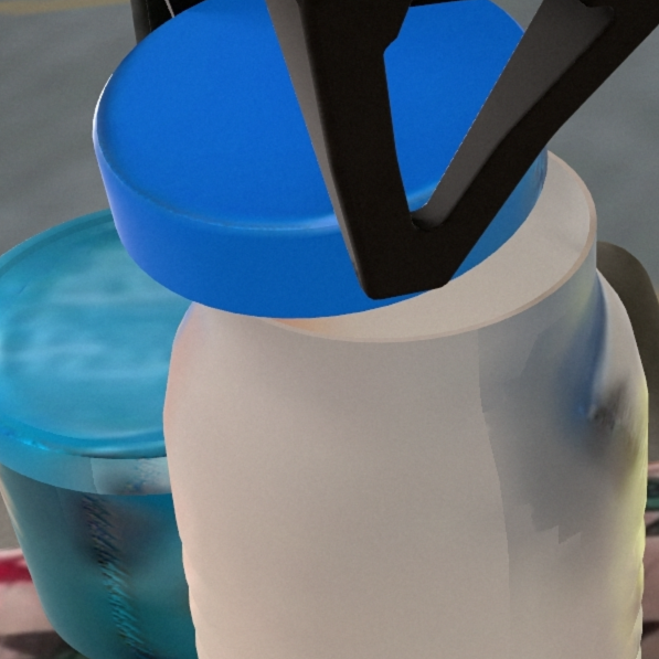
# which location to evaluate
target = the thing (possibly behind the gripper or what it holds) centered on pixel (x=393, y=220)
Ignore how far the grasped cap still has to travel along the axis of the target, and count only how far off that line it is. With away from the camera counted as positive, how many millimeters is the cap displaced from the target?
5 mm
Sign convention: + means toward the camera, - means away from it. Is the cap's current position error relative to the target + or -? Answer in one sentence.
The error is -.
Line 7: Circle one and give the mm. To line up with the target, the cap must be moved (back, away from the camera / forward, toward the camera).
Forward, toward the camera, 5 mm
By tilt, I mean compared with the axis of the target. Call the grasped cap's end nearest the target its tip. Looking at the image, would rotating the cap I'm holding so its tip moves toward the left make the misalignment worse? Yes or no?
No
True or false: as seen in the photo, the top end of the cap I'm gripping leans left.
True
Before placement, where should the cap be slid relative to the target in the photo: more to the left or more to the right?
It should be slid more to the right.
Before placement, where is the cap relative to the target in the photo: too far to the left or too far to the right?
It's too far to the left.
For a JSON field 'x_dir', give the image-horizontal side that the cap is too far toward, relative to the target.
left
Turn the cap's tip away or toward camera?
toward
